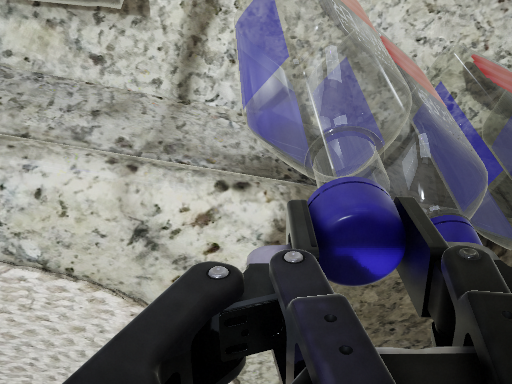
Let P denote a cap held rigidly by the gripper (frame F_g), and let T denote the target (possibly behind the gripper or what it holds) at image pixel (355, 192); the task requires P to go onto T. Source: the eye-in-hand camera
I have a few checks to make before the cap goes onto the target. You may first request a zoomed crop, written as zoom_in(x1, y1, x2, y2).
zoom_in(260, 110, 440, 290)
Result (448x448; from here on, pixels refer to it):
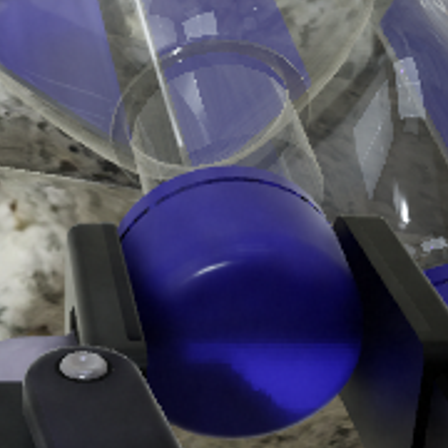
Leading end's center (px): (219, 265)
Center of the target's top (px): (236, 204)
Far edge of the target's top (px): (254, 263)
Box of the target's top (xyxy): [149, 135, 324, 267]
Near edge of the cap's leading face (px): (188, 171)
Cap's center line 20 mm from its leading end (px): (246, 354)
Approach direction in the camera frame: [-0.07, -0.65, 0.75]
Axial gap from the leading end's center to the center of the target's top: 17.0 mm
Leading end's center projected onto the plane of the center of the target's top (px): (195, 184)
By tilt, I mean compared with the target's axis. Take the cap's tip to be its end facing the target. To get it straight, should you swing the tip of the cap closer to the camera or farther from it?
closer
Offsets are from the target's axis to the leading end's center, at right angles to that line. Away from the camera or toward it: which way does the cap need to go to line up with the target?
away
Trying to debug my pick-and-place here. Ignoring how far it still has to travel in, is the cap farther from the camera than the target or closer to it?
Closer
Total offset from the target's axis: 7.9 mm
